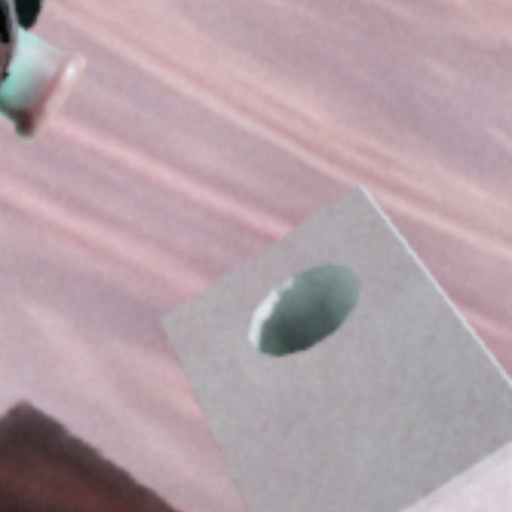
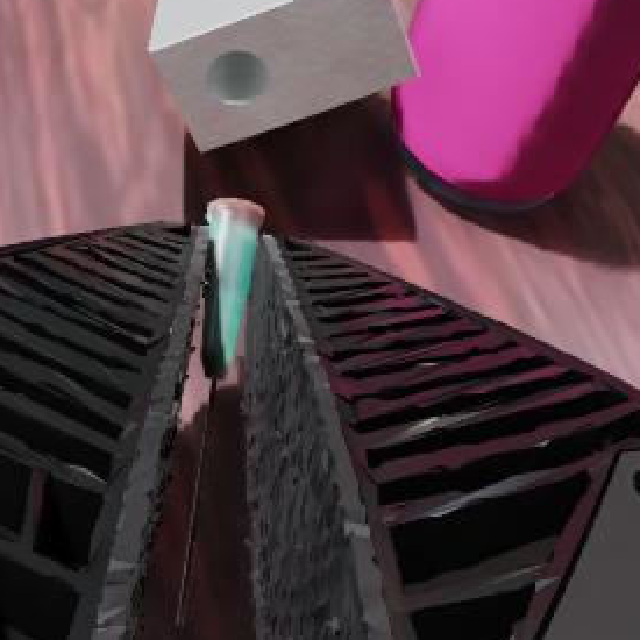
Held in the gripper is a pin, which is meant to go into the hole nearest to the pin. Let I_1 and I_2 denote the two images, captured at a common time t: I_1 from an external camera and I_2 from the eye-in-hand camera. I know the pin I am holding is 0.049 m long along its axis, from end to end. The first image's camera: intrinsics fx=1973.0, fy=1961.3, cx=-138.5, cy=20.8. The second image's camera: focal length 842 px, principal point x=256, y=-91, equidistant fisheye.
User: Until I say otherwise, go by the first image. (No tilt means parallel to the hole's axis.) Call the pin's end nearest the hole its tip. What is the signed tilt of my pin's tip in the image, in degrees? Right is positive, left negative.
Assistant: 19°
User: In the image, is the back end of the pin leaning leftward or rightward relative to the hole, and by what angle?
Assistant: Leftward, 19°
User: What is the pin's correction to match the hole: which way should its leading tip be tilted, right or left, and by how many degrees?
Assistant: Left, 19 degrees
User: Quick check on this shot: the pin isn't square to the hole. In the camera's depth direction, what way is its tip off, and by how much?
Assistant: Toward the camera, 18°
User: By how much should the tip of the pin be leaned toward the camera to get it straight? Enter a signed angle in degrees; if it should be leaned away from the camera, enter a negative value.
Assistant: -18°
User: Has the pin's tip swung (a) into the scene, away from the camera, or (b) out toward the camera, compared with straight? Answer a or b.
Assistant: b
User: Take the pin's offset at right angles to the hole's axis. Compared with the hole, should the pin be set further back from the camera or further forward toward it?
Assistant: Further forward
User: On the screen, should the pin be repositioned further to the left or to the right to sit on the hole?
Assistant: It should be repositioned further to the right.
